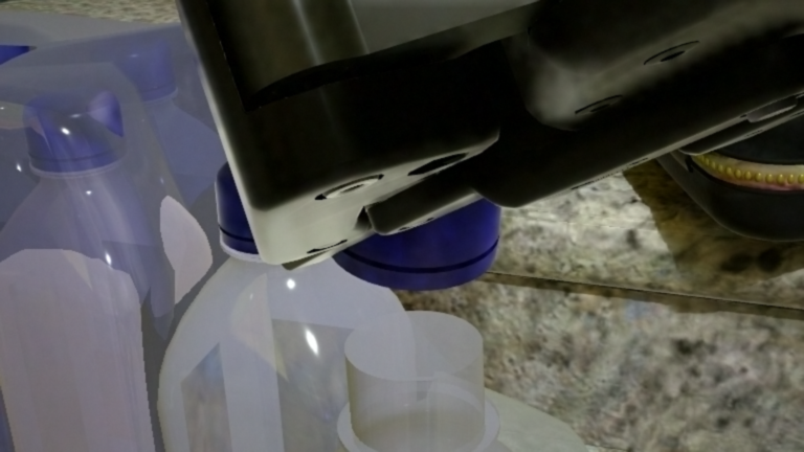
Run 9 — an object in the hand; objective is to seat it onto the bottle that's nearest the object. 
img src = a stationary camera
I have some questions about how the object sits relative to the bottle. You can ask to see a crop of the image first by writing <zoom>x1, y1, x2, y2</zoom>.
<zoom>260, 160, 540, 440</zoom>
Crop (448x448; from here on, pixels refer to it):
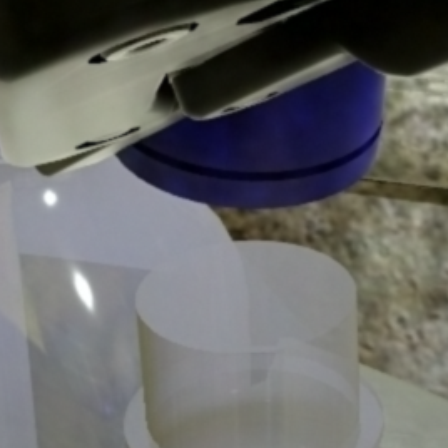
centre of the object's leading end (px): (242, 133)
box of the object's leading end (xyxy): [106, 66, 377, 210]
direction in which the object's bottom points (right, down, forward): [-0.06, 0.86, 0.50]
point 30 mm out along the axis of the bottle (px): (235, 56)
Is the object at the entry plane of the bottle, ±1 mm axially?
no
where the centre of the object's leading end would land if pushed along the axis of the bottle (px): (249, 292)
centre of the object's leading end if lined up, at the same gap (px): (239, 133)
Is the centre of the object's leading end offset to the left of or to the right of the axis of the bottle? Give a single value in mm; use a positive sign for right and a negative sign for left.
0.4
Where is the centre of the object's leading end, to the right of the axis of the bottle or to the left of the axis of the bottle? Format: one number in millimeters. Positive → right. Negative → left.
0.4
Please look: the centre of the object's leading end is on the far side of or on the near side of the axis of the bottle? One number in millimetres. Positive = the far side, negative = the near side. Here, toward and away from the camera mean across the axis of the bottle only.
0.0
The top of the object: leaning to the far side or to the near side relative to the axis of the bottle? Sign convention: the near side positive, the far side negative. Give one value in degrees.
6
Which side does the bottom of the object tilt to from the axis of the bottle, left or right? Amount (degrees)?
left, 6 degrees
